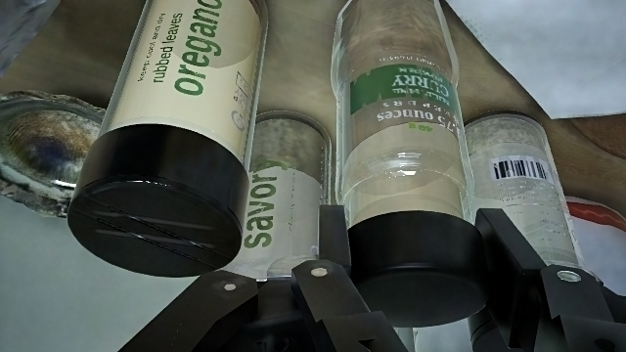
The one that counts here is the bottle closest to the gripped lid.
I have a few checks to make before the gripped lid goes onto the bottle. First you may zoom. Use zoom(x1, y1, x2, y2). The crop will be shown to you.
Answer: zoom(280, 132, 500, 352)
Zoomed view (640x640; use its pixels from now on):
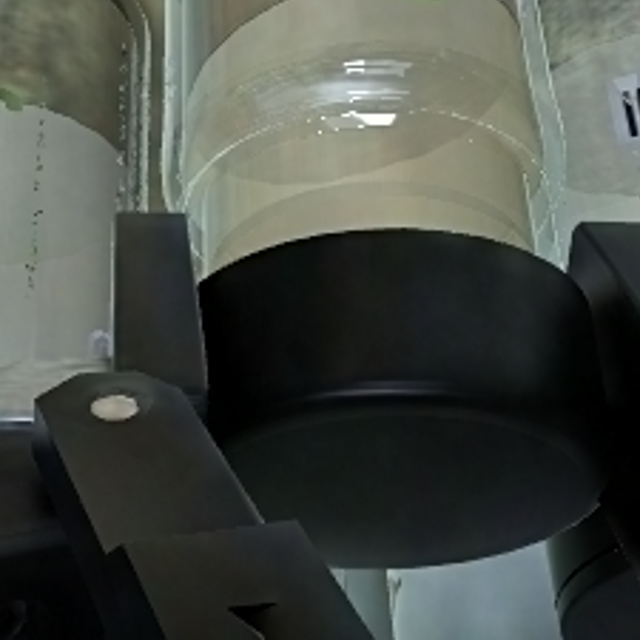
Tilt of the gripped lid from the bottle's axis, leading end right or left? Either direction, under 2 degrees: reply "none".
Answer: none
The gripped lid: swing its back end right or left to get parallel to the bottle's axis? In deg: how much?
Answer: right, 0.5 degrees
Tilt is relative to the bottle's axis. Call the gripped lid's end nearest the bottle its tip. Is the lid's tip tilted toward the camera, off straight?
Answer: Yes.
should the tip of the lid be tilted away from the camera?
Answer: yes
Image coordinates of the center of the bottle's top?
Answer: (371, 296)
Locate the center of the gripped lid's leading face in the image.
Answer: (376, 334)
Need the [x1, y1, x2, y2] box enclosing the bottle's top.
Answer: [183, 181, 564, 393]
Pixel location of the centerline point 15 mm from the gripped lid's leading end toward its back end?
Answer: (386, 478)
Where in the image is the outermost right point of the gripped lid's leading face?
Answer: (591, 322)
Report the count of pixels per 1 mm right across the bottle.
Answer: 10.2
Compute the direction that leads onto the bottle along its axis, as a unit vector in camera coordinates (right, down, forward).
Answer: [0.03, -0.77, 0.64]
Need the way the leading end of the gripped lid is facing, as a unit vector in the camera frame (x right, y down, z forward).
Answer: [0.03, -0.82, 0.57]
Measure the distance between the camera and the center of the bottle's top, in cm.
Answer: 17.3 cm
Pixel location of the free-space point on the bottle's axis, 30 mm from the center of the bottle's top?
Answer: (395, 580)
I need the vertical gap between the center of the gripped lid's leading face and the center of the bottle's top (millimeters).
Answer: 4.3 mm
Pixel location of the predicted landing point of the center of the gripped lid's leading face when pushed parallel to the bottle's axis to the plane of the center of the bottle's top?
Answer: (373, 297)
